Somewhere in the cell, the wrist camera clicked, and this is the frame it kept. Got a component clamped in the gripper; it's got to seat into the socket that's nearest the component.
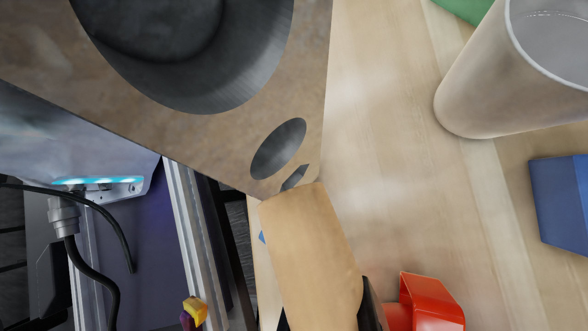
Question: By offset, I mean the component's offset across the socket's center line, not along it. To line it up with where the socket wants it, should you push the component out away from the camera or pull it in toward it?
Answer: Pull in

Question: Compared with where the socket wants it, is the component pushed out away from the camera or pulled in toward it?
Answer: Pushed out

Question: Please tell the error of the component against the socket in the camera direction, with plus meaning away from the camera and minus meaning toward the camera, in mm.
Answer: +12 mm

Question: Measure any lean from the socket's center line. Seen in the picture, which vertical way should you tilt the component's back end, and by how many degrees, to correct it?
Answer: Up, 26°

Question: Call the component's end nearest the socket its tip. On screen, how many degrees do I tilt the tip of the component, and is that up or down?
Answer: 26°, down

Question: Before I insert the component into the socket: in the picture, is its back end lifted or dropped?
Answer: Dropped

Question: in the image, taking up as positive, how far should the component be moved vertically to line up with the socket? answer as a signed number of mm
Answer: +14 mm

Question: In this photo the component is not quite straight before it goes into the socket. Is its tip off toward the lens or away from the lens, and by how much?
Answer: Away from the lens, 2°
